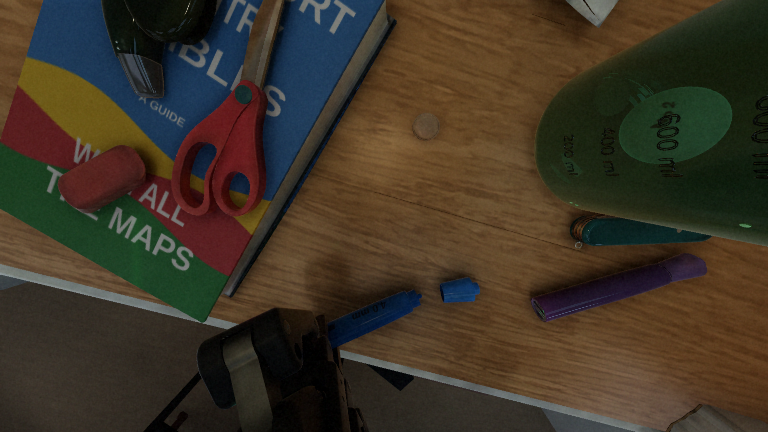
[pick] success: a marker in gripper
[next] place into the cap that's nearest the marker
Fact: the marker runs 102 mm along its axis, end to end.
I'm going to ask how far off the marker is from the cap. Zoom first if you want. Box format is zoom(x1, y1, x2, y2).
zoom(340, 240, 460, 360)
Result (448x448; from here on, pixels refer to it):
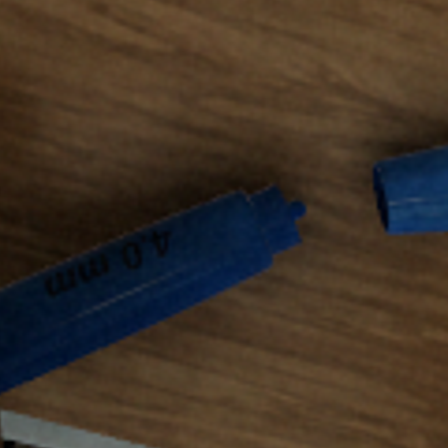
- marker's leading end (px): x=305, y=205
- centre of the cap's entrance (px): x=380, y=197
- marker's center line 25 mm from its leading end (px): x=191, y=255
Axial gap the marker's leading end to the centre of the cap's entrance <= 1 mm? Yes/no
no
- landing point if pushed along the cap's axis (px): x=381, y=194
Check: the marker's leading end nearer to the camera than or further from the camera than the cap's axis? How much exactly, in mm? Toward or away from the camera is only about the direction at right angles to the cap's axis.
Hard to tell from this view: somewhere between 7 mm nearer and 14 mm further. I'd look again from closer, or from another side.
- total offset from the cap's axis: 2 mm
